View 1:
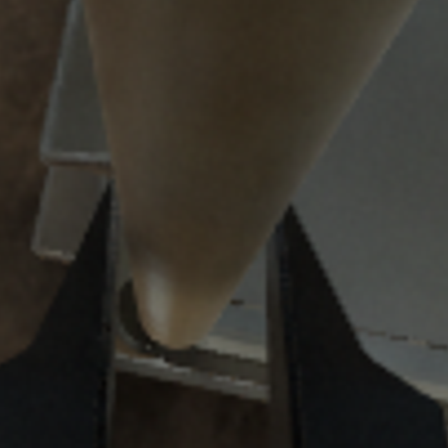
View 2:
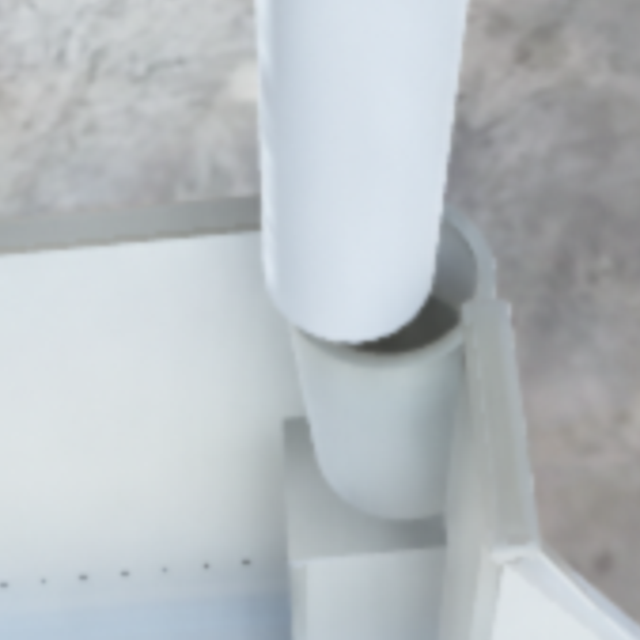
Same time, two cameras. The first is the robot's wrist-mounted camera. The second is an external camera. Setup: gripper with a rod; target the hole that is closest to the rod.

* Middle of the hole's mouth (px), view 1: (158, 306)
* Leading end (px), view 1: (177, 307)
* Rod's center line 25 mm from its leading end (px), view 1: (180, 296)
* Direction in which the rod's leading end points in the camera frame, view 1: [0.05, 0.14, 0.99]
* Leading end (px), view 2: (348, 270)
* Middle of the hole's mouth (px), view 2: (388, 275)
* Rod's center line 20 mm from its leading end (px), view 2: (355, 130)
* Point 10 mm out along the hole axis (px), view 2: (381, 210)
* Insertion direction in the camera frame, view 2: [0.06, 0.56, 0.83]
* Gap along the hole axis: 2.0 mm
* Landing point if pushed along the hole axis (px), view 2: (350, 282)
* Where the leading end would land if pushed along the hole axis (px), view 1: (176, 308)

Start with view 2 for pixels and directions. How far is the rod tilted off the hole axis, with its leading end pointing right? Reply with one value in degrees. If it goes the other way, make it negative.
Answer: -6

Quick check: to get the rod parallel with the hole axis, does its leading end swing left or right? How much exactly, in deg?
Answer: 6° right

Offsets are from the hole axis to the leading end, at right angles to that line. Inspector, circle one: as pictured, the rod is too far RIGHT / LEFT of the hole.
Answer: Left

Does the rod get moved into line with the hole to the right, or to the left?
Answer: right

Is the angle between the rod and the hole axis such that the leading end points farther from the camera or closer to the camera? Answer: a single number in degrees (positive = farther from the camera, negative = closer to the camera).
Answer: 1

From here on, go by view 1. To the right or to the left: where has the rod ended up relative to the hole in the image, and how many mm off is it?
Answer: To the right, 3.3 mm

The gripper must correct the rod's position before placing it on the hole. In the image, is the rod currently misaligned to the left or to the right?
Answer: To the right
